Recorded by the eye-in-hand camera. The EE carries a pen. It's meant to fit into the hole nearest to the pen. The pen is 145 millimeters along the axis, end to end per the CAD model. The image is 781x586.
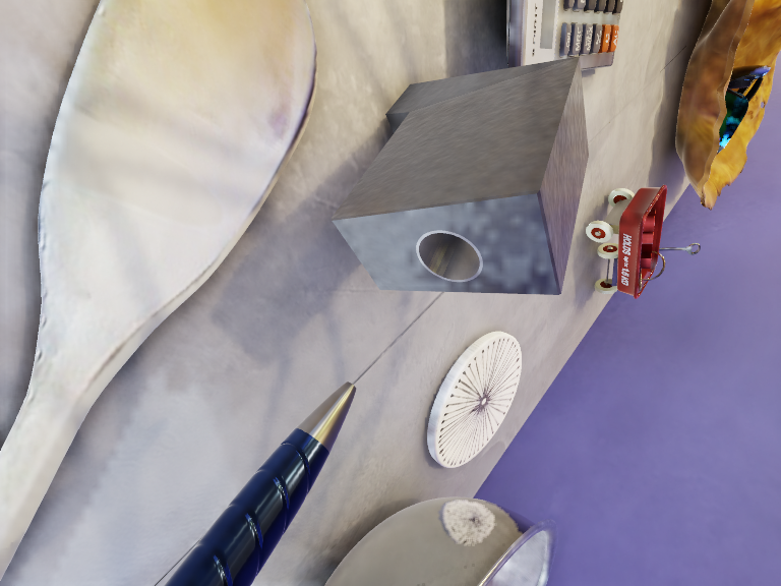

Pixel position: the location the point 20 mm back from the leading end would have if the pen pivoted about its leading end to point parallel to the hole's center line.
(304, 478)
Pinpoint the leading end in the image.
(351, 385)
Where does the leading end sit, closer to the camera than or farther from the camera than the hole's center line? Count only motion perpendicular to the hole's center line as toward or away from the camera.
Farther
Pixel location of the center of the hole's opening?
(448, 257)
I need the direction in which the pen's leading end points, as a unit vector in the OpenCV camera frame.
[0.50, -0.64, 0.59]
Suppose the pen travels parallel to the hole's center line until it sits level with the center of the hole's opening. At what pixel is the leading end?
(412, 265)
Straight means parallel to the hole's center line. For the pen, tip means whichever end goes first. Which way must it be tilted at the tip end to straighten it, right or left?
left
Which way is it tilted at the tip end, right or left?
right
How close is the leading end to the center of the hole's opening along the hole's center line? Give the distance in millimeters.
37.2 mm
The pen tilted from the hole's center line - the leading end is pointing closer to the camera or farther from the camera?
Farther
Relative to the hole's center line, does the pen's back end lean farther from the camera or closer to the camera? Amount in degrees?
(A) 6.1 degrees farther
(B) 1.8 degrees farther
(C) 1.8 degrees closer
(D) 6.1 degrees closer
D
